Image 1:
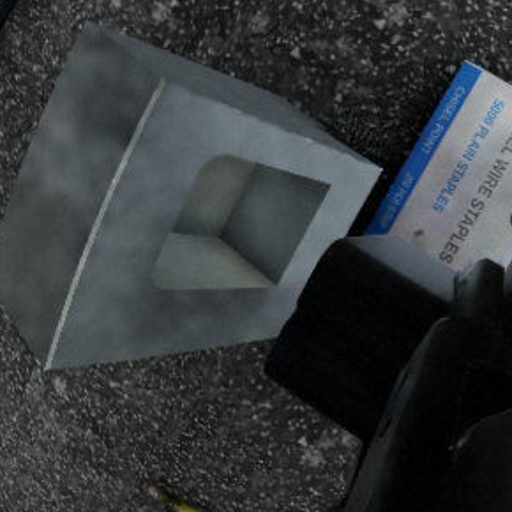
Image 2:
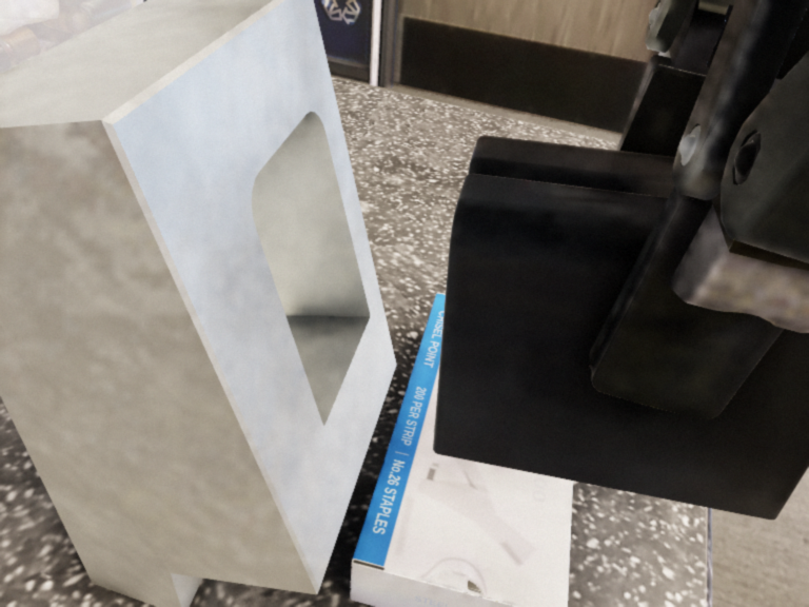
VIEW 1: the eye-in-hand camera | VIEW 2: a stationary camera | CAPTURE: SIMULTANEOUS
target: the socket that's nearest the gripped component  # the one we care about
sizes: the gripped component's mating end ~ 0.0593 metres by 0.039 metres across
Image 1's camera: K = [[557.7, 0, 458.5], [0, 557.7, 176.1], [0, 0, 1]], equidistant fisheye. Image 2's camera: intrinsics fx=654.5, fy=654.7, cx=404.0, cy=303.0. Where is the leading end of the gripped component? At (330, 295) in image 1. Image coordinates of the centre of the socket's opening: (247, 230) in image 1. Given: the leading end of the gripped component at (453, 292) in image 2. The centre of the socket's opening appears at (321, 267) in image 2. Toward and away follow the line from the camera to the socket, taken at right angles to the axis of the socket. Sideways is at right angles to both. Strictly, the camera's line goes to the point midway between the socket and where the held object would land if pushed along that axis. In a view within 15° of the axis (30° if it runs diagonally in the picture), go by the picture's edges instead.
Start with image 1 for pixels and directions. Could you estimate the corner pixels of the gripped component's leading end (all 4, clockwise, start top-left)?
(327, 235), (391, 231), (333, 333), (250, 379)

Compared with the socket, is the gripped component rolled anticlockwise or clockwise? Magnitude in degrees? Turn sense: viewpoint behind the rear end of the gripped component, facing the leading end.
clockwise, 1.6 deg

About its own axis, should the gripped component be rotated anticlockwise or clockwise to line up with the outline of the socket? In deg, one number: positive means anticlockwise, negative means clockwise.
1.6

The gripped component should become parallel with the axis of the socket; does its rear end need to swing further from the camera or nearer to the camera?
nearer

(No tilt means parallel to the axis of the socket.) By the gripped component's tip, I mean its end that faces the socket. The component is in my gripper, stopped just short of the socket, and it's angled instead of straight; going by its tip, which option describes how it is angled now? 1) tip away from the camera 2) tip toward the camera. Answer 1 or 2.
2

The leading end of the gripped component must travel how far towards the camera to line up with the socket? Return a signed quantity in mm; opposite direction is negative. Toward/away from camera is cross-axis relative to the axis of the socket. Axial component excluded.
5.7

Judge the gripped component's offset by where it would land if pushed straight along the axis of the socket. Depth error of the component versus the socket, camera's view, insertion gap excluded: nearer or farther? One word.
farther

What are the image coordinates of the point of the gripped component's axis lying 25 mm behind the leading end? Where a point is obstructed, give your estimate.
(409, 345)

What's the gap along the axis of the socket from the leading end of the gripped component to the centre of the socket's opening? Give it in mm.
29.4 mm

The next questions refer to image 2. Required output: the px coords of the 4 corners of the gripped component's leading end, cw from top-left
(478, 123), (457, 339), (429, 453), (446, 215)

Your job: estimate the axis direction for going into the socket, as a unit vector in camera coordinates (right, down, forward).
[-0.96, -0.01, 0.28]

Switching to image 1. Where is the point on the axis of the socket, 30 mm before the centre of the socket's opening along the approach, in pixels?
(324, 292)

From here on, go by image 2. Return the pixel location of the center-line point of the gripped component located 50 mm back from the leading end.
(701, 330)

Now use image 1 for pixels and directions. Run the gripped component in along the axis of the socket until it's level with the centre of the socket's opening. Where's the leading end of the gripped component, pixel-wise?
(256, 236)

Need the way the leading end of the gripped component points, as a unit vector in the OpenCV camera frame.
[-0.86, -0.50, 0.14]

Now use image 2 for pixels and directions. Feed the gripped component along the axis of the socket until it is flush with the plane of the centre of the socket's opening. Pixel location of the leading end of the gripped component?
(324, 291)

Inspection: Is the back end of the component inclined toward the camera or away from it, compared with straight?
The back end is inclined 6.5° away from the camera.

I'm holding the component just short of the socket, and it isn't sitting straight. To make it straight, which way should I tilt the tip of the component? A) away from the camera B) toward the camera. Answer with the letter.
A

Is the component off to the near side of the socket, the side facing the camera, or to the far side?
far

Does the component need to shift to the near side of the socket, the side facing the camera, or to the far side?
near
